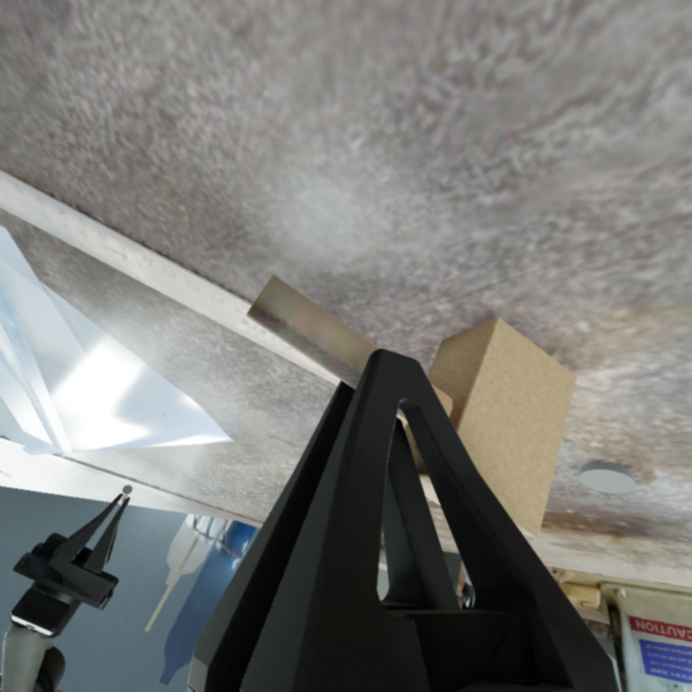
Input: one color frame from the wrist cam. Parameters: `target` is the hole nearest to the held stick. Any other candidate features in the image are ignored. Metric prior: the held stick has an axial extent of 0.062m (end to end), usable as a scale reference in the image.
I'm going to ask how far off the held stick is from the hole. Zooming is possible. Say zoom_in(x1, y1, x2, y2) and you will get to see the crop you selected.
zoom_in(290, 260, 520, 490)
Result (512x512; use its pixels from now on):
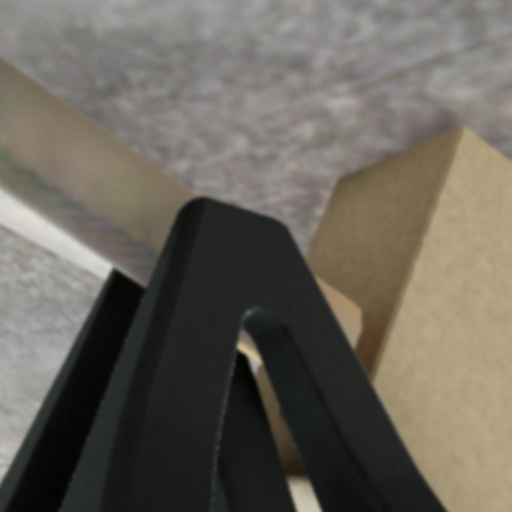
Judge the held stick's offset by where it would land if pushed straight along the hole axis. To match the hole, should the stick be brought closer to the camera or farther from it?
Farther
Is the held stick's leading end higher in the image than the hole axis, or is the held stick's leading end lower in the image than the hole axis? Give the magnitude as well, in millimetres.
Higher, 4.3 mm
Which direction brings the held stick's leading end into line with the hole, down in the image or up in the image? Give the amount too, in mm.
Down, 4.3 mm
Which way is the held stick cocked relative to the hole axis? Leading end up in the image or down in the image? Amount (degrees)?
0°
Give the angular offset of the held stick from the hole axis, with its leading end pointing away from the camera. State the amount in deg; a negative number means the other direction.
0
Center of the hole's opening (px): (316, 376)
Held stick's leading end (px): (326, 345)
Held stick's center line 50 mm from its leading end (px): (14, 136)
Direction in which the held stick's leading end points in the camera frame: [0.81, 0.55, 0.21]
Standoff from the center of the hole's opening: 5.0 mm
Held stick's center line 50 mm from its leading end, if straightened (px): (13, 138)
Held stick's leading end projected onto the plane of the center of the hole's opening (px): (354, 364)
